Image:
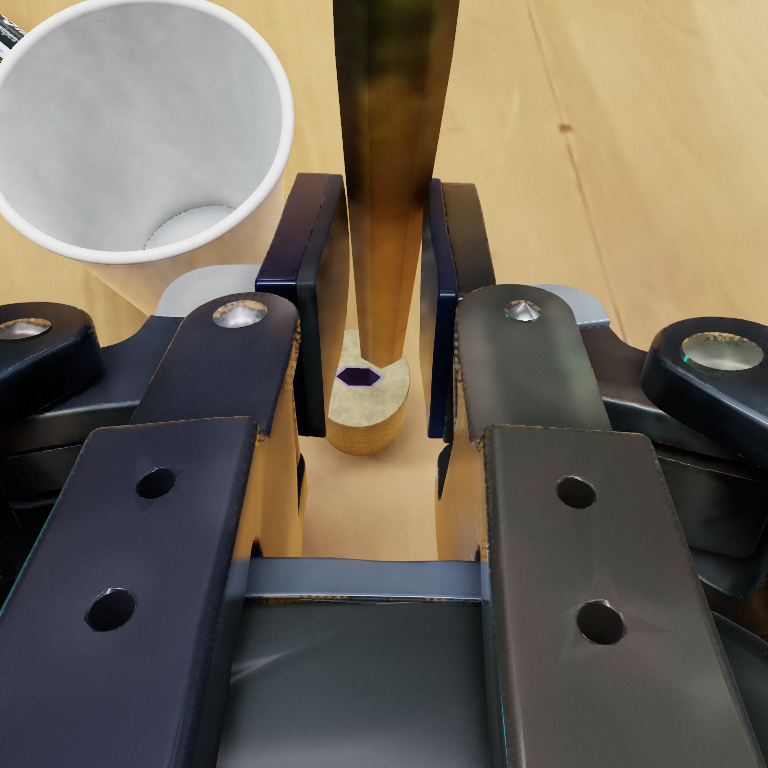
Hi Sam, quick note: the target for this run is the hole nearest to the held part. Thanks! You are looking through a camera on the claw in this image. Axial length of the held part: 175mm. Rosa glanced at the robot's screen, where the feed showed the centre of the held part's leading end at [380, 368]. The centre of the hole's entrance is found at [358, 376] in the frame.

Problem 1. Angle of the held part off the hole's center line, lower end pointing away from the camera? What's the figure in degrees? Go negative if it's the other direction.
6
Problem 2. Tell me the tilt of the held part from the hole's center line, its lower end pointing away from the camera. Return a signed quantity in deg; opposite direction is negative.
6
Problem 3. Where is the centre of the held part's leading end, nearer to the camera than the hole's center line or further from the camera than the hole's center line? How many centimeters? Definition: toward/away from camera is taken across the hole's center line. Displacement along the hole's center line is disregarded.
nearer, 0.05 cm
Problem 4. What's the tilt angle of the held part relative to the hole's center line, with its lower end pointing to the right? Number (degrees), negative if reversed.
0
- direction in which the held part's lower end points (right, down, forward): [-0.01, 0.18, 0.98]
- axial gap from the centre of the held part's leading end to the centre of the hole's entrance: 1.11 cm
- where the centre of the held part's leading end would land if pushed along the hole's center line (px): [380, 378]
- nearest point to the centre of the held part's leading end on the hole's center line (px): [358, 367]
